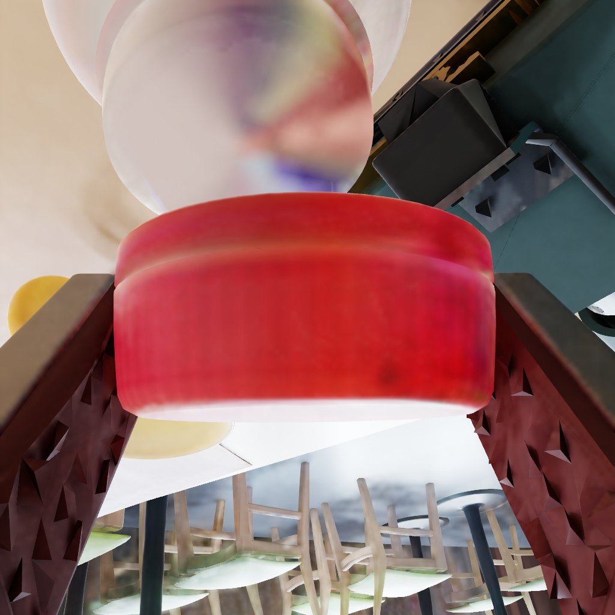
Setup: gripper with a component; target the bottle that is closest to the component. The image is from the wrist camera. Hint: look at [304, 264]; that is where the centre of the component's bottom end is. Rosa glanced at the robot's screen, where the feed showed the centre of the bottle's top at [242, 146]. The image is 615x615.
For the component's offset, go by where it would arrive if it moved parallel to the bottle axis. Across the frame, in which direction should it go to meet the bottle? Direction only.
left
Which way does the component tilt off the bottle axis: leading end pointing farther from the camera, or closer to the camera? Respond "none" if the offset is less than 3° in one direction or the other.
closer
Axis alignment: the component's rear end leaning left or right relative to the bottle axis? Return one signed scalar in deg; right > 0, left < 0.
-6
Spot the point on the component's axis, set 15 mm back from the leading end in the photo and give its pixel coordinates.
[305, 395]
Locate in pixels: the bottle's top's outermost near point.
[224, 15]
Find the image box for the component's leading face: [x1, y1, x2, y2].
[117, 189, 489, 305]
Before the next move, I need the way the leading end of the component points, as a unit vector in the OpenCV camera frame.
[-0.01, -0.97, 0.23]
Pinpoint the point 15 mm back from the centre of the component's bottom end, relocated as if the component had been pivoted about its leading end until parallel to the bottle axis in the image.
[319, 378]
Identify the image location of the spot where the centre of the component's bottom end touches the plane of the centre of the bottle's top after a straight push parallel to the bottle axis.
[287, 144]
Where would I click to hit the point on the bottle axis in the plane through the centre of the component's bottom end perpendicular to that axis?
[251, 267]
